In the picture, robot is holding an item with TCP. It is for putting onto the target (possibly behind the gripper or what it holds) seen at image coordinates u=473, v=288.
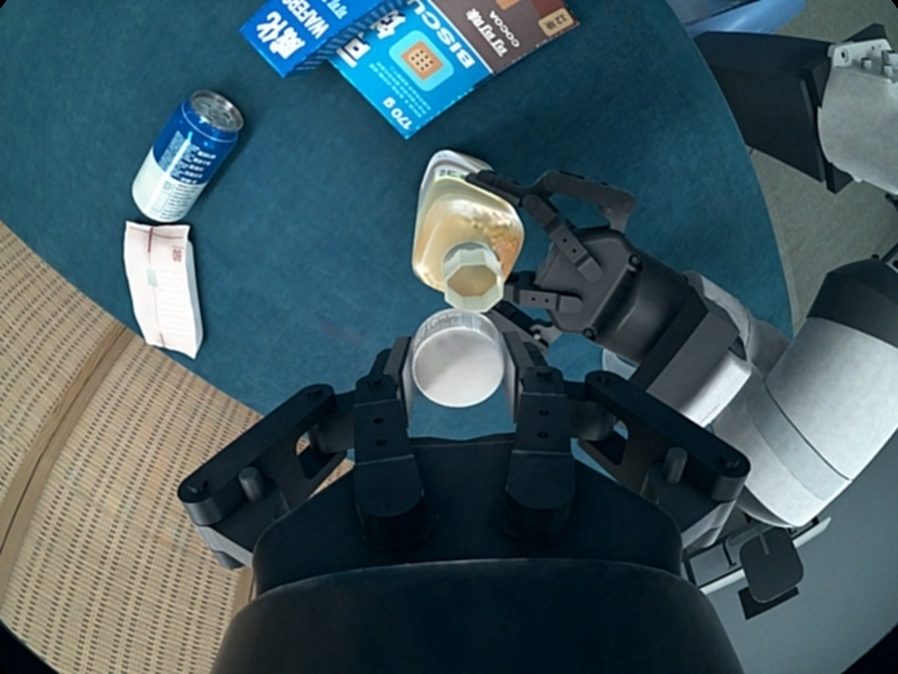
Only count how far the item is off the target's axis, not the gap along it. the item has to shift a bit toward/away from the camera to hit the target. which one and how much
toward, 4 mm
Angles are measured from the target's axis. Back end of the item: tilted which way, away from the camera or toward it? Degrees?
Toward the camera, 13.9°
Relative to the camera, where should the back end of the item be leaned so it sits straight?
Away from the camera
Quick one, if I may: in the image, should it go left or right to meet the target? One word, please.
right
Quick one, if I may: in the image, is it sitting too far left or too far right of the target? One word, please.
left
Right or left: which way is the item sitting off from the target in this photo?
left
